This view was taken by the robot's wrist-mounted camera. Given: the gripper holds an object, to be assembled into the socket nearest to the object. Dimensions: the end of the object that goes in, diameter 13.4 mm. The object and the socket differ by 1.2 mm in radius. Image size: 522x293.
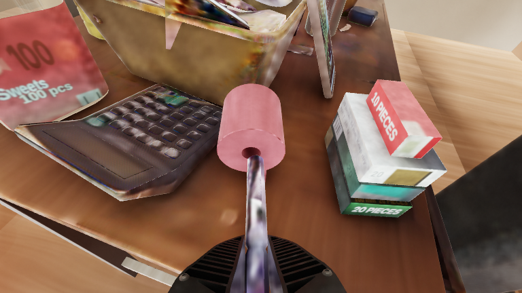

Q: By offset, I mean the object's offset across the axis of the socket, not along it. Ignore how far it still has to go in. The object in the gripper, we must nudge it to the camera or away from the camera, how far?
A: To the camera, 3.9 mm.
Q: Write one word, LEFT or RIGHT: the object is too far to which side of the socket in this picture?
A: RIGHT
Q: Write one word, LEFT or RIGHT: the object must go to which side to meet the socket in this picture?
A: LEFT
